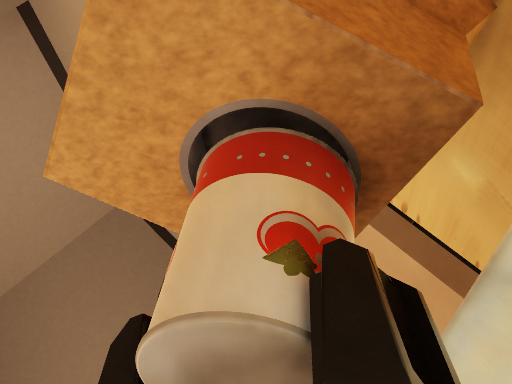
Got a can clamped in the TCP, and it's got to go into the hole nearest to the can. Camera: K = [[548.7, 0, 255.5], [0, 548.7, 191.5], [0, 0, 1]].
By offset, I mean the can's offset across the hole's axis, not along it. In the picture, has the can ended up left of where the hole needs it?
No

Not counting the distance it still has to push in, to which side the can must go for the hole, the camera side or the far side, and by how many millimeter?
To the camera side, 2.2 mm.

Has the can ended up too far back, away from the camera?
Yes

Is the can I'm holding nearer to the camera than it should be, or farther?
It's farther than it should be.
